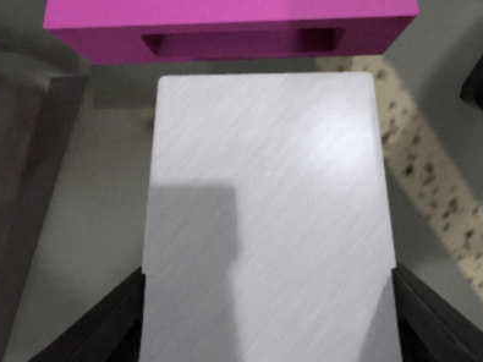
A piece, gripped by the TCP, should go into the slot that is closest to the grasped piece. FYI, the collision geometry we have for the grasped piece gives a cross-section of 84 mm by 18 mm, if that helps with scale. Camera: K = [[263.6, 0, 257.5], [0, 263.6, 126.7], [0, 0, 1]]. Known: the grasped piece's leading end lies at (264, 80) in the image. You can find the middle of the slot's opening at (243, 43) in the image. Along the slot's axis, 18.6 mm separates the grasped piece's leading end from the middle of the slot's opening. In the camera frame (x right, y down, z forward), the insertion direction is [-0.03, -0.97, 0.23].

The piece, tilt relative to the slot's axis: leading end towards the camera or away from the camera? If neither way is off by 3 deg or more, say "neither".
neither
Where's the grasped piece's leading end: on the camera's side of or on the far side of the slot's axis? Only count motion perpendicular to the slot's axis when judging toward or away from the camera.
Camera's side
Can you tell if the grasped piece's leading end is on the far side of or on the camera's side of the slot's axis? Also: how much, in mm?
2.1 mm to the camera's side
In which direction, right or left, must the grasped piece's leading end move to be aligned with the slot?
Left
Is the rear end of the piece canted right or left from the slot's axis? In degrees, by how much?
1 deg left
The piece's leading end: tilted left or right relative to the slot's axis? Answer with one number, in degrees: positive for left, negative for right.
-1
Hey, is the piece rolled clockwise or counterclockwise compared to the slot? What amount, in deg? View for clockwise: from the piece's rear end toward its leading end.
0 deg
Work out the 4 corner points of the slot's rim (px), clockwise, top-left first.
(137, 34), (347, 26), (335, 51), (156, 57)
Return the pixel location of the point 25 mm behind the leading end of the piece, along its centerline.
(265, 139)
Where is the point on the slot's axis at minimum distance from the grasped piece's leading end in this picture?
(244, 82)
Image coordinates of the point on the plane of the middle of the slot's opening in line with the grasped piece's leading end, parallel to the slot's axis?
(263, 40)
